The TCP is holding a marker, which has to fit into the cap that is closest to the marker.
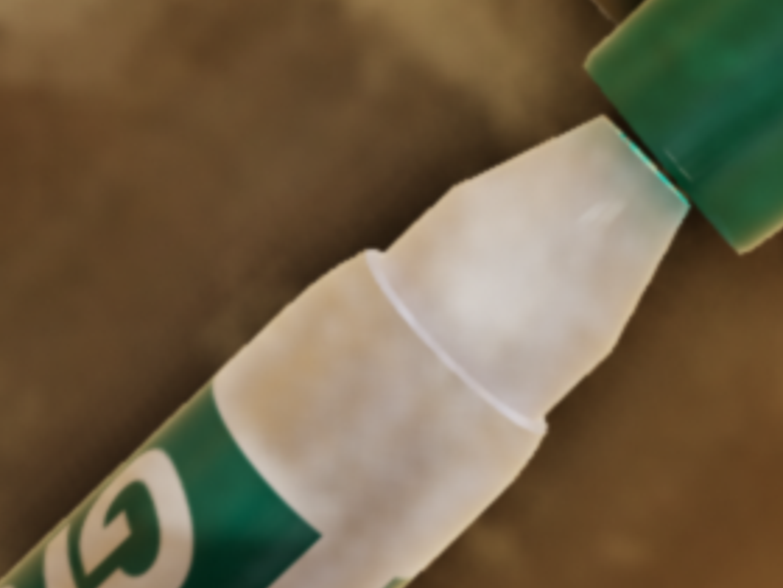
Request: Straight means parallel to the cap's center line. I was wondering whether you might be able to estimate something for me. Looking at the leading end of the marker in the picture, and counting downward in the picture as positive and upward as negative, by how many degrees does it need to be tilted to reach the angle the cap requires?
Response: +4°
